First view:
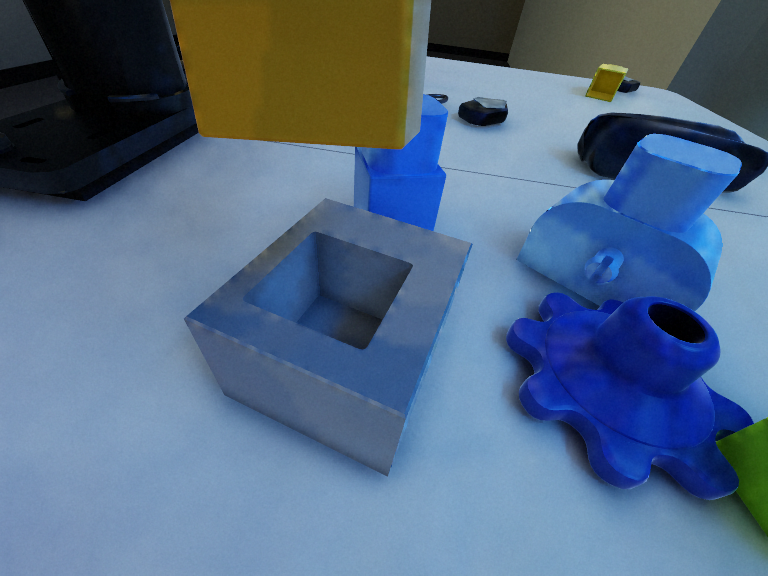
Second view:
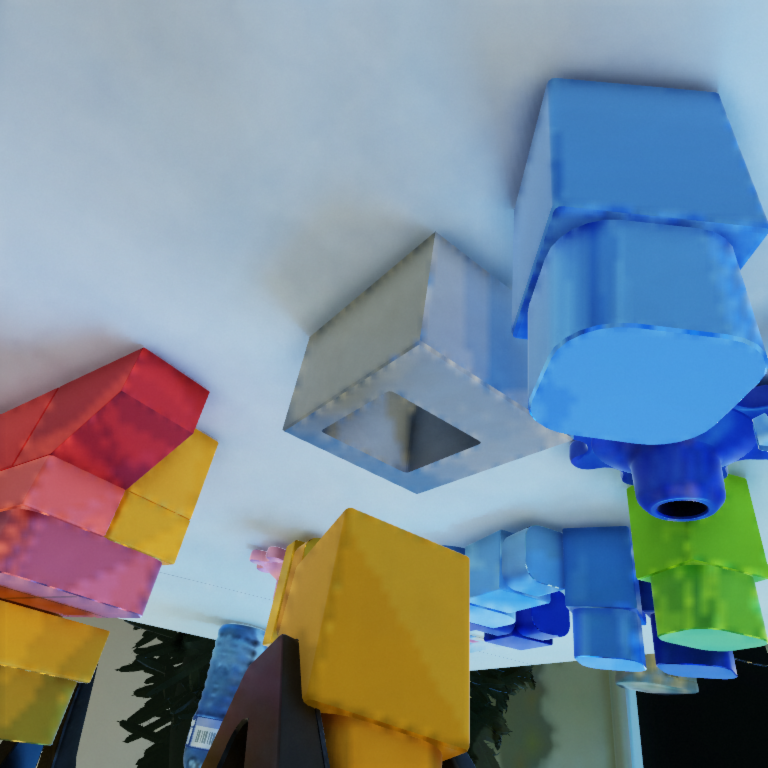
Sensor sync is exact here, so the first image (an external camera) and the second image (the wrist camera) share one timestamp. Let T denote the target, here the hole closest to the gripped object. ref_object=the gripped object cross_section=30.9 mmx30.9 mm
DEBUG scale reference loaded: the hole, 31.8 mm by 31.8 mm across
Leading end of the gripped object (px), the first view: [329, 134]
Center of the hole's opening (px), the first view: [334, 280]
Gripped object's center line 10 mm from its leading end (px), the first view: [326, 68]
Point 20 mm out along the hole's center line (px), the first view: [333, 211]
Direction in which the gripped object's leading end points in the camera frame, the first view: [-0.04, 0.87, 0.50]
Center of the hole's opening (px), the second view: [399, 436]
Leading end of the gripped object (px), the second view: [379, 562]
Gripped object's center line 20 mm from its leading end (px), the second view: [366, 649]
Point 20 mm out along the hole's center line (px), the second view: [388, 505]
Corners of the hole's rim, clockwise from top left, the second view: [320, 431], [390, 390], [482, 442], [406, 473]
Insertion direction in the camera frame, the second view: [0.15, -0.82, 0.56]
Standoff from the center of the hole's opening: 35 mm
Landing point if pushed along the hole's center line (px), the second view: [399, 433]
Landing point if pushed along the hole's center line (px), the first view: [333, 275]
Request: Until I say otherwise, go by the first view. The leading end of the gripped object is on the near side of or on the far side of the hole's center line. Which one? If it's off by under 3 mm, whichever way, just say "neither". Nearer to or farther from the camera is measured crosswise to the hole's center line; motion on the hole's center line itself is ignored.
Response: neither
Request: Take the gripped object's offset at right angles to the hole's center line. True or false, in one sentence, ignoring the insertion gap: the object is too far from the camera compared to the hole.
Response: True, it is too far from the camera.
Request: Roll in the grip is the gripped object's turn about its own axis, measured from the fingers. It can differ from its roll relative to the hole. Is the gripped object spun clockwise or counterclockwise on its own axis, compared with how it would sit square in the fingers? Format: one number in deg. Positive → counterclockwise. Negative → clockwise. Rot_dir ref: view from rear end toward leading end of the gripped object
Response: 10
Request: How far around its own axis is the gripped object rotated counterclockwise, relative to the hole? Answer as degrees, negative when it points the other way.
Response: 12
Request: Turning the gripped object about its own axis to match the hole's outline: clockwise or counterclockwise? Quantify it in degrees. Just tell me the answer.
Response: 12° clockwise
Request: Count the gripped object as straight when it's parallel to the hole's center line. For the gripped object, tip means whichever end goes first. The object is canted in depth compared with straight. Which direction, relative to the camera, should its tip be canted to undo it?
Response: Away from the camera
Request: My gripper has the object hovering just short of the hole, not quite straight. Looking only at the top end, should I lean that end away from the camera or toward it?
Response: Toward the camera.
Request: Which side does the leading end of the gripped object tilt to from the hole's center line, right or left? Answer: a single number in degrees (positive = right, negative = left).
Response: 1
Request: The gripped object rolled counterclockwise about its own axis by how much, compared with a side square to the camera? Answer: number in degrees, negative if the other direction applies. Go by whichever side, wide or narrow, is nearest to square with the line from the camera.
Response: -18
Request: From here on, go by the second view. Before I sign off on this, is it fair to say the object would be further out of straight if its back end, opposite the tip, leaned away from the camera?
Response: No
